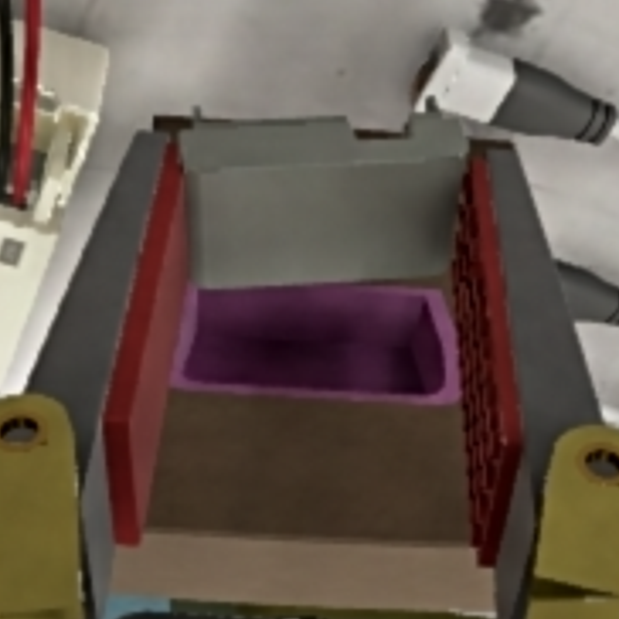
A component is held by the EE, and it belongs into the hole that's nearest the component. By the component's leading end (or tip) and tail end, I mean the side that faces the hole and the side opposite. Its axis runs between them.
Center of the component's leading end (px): [315, 241]
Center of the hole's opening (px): [312, 337]
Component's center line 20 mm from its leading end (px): [319, 146]
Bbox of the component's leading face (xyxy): [185, 197, 448, 289]
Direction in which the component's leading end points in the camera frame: [0.00, 0.66, 0.75]
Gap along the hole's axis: 23 mm
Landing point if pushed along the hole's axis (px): [300, 334]
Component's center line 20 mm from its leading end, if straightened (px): [330, 146]
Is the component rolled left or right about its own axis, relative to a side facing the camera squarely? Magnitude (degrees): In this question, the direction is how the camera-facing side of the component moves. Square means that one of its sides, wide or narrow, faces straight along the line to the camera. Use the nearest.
Right, 8°
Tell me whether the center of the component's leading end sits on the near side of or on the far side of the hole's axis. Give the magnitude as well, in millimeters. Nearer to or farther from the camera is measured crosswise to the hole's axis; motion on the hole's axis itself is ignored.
0 mm
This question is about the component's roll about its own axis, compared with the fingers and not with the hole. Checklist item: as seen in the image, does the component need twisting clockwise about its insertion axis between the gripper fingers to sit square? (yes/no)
Yes
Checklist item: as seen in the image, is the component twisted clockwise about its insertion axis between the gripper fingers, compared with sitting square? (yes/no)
No
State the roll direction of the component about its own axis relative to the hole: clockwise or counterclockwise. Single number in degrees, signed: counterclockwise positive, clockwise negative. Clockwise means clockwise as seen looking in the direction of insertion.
6
